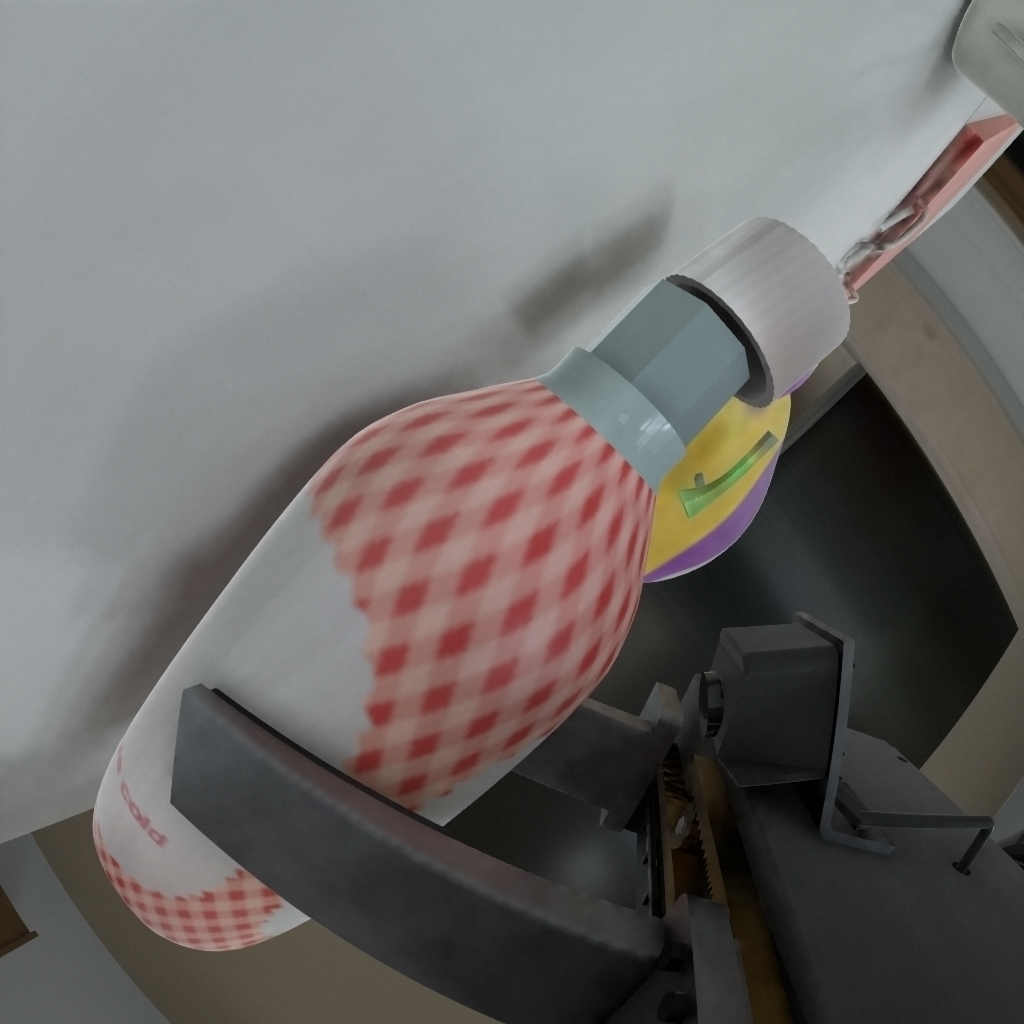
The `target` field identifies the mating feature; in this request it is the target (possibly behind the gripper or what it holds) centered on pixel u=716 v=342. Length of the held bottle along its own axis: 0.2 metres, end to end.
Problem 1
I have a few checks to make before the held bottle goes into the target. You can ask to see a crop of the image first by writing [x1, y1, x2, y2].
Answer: [310, 160, 850, 700]
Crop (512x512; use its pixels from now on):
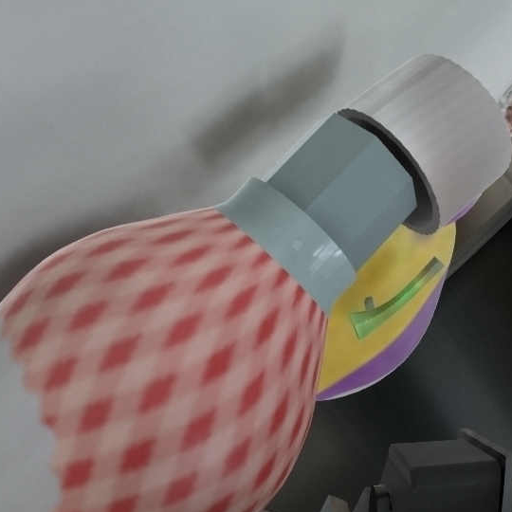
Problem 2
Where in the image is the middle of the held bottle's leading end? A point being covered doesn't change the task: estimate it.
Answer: [367, 161]
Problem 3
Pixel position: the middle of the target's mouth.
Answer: [385, 173]
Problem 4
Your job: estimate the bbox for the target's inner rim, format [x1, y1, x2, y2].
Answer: [340, 116, 433, 227]
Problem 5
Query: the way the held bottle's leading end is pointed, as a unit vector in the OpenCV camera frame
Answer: [0.69, -0.71, -0.14]
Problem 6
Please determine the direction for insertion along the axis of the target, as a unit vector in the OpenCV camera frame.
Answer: [0.78, -0.62, -0.12]
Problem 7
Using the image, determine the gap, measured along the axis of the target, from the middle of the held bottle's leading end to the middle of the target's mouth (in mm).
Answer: 2.5 mm
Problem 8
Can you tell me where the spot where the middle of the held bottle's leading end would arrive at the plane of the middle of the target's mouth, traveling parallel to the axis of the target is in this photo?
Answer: [376, 154]
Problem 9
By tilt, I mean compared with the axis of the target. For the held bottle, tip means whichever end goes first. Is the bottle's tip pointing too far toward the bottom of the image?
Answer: No
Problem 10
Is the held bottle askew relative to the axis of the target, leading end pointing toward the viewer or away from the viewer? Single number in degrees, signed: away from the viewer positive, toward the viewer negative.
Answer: -1
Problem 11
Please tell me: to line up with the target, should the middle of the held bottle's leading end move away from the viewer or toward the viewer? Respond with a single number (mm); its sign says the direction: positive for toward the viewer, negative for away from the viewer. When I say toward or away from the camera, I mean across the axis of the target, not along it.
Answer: -2.6
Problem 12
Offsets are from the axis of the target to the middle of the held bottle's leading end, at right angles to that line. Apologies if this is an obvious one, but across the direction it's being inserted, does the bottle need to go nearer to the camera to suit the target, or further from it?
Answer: further
